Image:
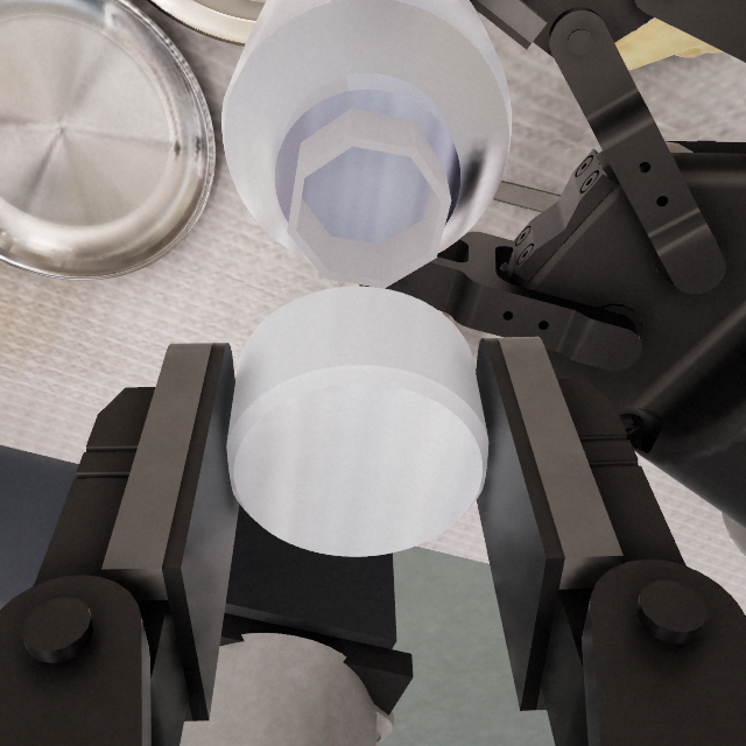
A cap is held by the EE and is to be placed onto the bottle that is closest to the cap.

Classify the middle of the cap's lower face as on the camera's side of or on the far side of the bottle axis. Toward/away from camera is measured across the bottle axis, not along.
Far side
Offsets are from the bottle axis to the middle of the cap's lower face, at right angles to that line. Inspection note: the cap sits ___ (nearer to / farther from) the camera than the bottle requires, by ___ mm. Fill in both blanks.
Farther from, 8.8 mm
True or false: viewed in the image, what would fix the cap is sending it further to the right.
True
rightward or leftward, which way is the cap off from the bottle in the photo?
leftward
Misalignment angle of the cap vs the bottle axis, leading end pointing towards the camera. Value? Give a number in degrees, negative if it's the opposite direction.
4
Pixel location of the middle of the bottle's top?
[368, 217]
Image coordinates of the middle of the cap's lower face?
[356, 385]
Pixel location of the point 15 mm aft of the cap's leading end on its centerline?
[358, 467]
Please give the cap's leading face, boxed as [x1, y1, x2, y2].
[236, 286, 475, 468]
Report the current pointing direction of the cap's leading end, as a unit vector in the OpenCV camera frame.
[-0.03, -0.64, 0.77]
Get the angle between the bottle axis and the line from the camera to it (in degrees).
25 deg
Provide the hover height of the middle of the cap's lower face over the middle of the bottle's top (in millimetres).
32.3 mm
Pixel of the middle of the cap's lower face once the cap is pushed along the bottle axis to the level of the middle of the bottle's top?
[356, 267]
